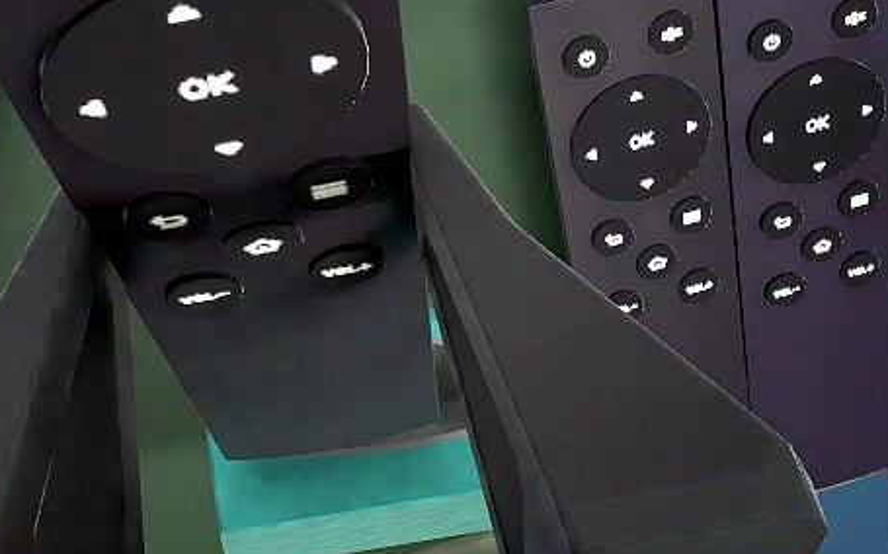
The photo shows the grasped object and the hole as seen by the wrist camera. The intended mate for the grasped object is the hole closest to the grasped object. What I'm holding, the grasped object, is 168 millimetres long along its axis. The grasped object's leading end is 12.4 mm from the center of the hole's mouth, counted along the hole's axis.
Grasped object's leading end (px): (327, 411)
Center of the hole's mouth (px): (390, 395)
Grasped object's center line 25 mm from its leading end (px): (312, 364)
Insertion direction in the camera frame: [0.00, 0.48, 0.88]
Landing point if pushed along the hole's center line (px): (325, 428)
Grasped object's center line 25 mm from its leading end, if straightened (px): (331, 370)
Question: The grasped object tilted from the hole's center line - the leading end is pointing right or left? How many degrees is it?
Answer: 8° right
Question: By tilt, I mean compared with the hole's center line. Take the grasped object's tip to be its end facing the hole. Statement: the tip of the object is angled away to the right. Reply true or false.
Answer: true
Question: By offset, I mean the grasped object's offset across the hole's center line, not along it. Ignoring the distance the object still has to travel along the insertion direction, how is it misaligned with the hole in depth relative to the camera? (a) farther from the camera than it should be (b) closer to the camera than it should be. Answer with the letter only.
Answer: b
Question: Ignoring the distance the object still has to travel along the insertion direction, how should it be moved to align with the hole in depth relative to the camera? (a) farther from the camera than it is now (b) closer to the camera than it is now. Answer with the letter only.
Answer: a
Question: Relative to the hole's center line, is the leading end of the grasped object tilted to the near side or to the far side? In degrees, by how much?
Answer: 1° to the near side
